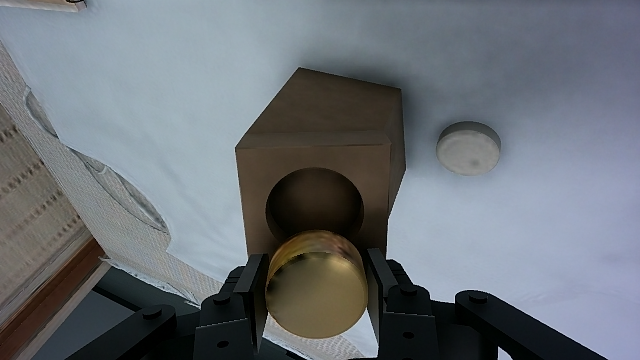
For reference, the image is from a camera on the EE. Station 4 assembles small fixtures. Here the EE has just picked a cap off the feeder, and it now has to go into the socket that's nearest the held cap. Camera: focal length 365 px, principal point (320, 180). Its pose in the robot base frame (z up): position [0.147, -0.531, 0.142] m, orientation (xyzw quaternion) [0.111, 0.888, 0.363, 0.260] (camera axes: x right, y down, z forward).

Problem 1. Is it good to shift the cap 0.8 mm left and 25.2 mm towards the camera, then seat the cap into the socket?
No. Swing the cap's back end 3° away from the camera, pivoting on its leading end. Then make that move, and push it straight in.
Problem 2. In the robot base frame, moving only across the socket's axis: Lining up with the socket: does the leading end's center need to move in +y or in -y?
-y
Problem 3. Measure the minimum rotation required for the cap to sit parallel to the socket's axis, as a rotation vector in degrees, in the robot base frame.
[-2, 2, -1]
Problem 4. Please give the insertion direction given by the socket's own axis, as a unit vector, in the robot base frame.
[0.51, 0.27, -0.82]
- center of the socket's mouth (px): (314, 213)
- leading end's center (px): (316, 271)
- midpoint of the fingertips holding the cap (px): (316, 278)
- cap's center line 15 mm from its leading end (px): (316, 293)
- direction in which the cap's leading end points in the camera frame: [-0.02, -0.33, 0.94]
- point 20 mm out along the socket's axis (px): (314, 238)
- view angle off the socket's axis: 27°
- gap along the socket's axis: 5.5 mm
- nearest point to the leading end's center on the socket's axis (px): (314, 219)
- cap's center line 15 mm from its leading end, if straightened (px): (316, 295)
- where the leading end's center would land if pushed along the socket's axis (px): (316, 264)
